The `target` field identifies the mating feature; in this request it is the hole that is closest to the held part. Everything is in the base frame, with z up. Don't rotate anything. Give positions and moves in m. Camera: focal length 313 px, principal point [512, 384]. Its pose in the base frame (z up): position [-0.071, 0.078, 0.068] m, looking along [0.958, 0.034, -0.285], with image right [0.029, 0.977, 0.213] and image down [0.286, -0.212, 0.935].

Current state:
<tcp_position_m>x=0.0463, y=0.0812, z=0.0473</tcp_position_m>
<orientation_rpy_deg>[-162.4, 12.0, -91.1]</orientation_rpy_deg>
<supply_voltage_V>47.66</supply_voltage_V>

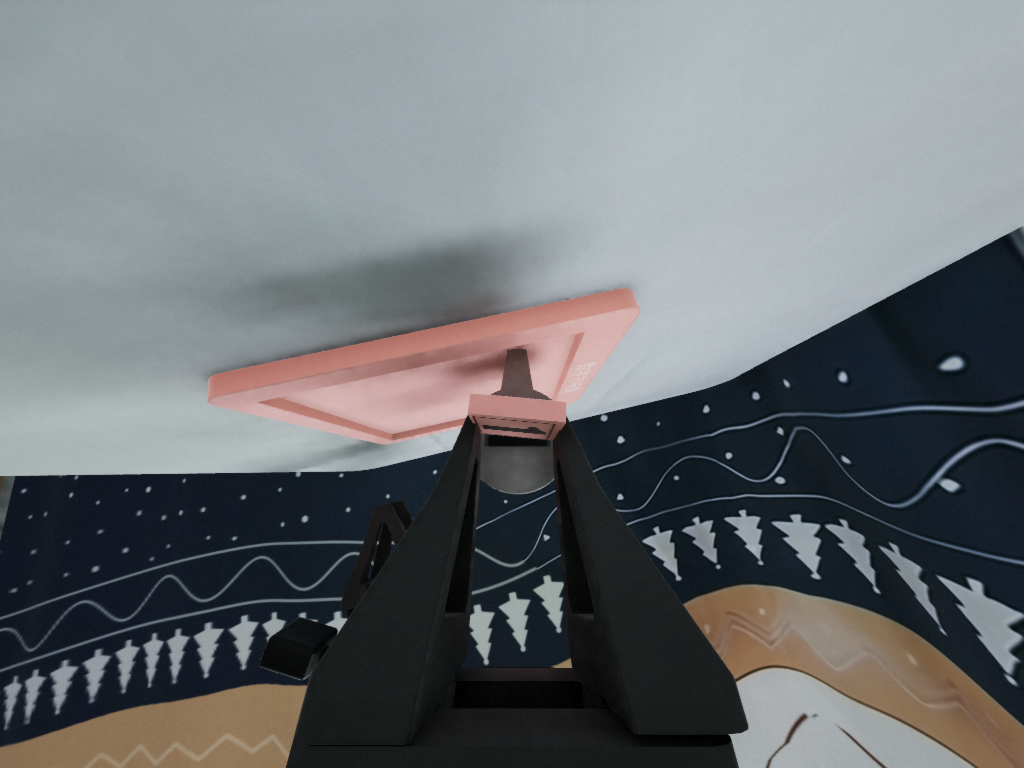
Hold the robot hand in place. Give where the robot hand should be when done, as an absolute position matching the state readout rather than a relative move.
x=0.0463, y=0.0812, z=0.0473
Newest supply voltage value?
47.66 V
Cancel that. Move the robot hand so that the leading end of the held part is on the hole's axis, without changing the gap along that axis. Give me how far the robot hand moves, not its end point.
x=0.0000, y=-0.0003, z=0.0003
